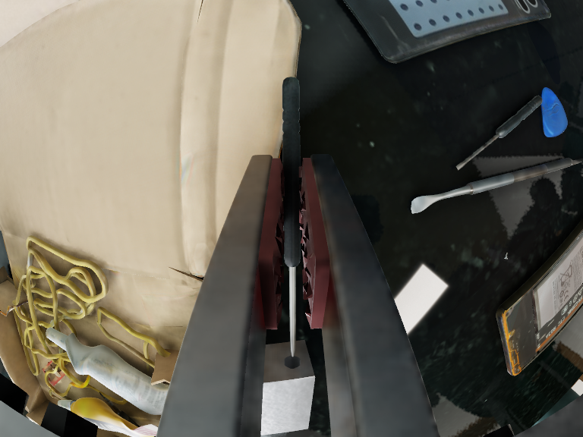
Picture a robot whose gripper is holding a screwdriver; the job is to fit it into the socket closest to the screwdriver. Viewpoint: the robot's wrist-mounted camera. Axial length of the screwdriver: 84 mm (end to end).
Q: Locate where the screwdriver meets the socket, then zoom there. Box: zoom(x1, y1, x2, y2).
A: zoom(230, 280, 360, 410)
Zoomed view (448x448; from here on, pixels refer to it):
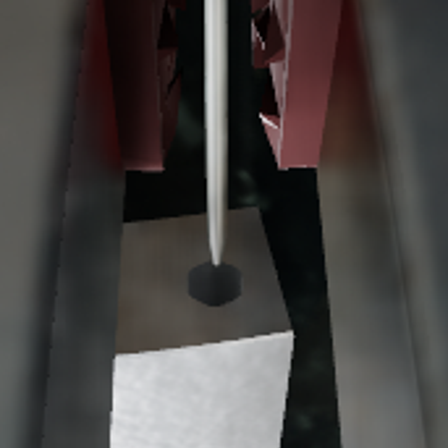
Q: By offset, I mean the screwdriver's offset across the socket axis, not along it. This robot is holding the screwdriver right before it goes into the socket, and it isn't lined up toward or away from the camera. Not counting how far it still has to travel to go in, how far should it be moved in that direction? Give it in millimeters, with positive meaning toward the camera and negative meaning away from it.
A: +1.7 mm
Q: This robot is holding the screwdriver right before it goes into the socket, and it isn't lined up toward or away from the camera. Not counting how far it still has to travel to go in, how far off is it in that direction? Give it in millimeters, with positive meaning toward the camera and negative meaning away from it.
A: -1.7 mm
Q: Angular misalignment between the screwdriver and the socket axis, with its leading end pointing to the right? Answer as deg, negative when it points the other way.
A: 1
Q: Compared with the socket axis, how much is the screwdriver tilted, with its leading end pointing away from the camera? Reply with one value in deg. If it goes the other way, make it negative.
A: -17
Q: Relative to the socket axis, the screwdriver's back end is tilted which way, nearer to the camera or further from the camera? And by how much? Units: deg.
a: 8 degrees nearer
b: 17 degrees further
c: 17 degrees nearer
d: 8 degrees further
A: b
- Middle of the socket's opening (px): [215, 283]
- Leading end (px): [217, 262]
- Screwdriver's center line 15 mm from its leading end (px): [216, 129]
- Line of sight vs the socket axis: 34 degrees
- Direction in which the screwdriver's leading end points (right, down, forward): [0.01, 0.99, 0.16]
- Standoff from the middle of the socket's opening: 0.0010 m
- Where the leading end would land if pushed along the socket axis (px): [217, 268]
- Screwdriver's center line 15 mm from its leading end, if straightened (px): [218, 161]
